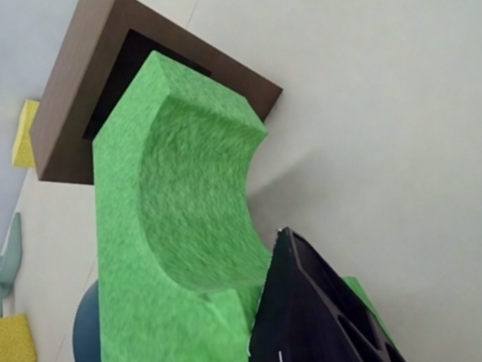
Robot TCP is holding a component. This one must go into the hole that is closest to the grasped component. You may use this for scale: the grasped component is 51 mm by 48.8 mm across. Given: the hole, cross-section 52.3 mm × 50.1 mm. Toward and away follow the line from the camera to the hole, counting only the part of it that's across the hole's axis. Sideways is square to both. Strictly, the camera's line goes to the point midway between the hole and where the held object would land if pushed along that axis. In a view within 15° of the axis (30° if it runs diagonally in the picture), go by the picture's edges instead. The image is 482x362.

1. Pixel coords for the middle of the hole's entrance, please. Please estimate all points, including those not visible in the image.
[152, 102]
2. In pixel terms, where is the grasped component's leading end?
[170, 117]
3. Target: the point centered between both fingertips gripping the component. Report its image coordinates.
[220, 277]
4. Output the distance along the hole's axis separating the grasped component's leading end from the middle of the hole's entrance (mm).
17.2 mm
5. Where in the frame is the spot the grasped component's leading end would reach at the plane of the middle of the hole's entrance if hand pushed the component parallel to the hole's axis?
[153, 101]
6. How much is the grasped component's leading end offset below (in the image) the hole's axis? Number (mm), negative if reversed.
-0.6
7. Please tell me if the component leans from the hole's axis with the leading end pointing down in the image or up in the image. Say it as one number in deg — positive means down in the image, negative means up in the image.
-20.6
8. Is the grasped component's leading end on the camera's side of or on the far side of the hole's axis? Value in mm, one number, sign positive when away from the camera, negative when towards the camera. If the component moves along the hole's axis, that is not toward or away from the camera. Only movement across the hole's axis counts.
0.5
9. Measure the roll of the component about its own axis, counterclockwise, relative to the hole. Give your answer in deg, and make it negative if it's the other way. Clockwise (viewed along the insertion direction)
0.7
